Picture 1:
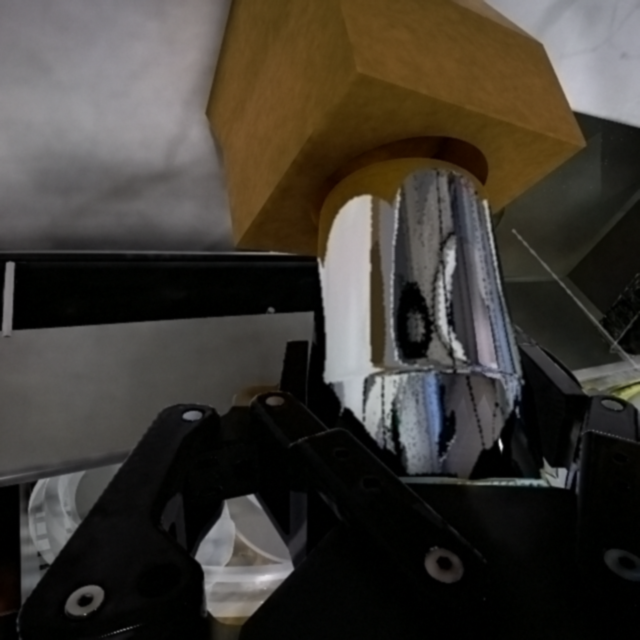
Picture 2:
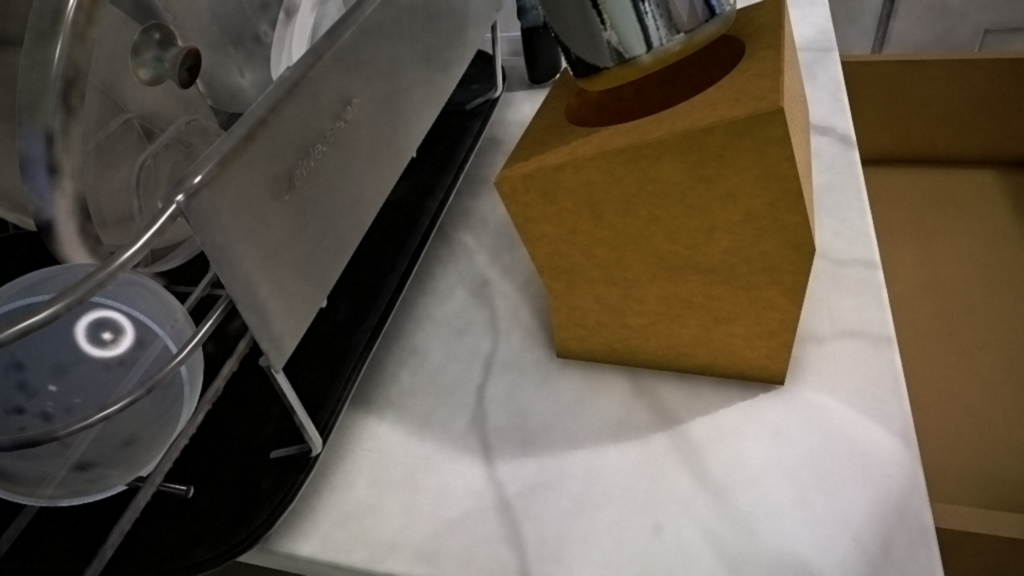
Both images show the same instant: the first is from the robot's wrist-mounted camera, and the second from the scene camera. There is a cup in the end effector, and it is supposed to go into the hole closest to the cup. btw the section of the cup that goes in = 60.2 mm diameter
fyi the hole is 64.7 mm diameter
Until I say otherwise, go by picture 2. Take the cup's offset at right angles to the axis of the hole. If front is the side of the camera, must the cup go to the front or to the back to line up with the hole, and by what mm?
To the front, 1.8 mm.
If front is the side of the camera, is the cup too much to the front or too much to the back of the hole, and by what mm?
Too much to the back, 1.8 mm.
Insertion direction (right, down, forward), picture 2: [0.41, 0.76, 0.50]
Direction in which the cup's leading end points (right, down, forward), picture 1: [0.01, -0.94, 0.35]
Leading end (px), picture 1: (401, 203)
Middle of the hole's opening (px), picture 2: (650, 78)
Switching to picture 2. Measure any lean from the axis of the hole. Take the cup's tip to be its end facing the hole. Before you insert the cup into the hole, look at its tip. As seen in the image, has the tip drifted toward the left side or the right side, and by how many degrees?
The right side, 3 degrees
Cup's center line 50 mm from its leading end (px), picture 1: (410, 338)
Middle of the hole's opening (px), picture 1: (398, 198)
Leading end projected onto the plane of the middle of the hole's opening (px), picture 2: (662, 72)
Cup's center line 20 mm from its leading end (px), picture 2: (636, 1)
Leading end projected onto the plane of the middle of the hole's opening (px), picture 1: (398, 191)
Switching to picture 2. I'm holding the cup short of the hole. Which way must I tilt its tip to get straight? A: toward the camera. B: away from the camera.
B
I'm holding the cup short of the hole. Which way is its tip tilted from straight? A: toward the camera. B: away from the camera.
A
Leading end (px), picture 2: (657, 58)
